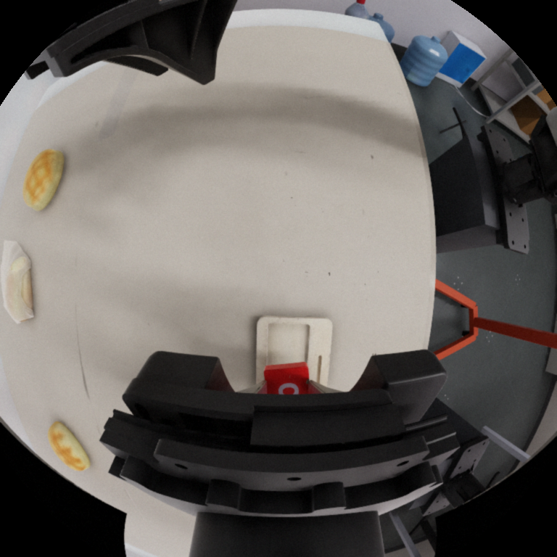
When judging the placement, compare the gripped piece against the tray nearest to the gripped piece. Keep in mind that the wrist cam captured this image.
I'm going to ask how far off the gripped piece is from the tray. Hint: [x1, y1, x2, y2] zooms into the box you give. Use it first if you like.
[180, 270, 350, 440]
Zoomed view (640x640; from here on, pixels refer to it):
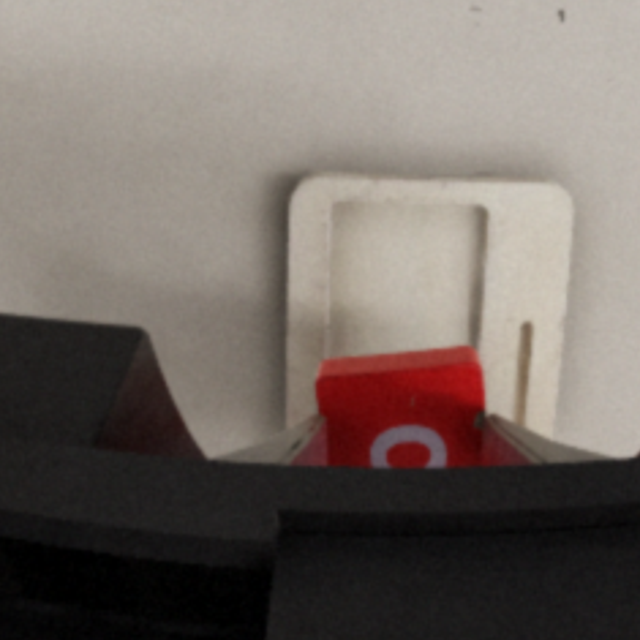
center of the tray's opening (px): (403, 353)
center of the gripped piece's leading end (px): (405, 422)
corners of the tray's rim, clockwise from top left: (329, 199), (490, 204), (469, 485), (322, 481)
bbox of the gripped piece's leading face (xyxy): [317, 343, 488, 494]
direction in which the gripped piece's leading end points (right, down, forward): [0.03, -0.01, 1.00]
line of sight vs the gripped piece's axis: 27 degrees
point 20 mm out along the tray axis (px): (404, 390)
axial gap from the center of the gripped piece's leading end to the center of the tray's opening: 21.0 mm
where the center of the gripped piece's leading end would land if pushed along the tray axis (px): (403, 381)
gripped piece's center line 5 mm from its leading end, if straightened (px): (405, 434)

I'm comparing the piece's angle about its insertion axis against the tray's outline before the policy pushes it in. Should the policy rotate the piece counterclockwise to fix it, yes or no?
No.

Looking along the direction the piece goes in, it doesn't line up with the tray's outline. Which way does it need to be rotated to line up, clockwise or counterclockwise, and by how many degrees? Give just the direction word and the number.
clockwise 8

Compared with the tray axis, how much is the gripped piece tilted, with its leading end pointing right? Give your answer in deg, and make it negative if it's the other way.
0

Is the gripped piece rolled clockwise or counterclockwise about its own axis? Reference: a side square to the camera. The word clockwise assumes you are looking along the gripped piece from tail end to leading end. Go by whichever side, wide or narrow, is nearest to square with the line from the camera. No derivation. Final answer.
counterclockwise

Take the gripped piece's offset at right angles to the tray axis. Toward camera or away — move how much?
7.0 mm toward the camera.

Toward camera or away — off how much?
7.0 mm away from the camera.

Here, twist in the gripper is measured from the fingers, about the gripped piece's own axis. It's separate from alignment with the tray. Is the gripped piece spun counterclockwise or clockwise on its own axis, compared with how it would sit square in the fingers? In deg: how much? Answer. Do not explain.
counterclockwise, 6 degrees
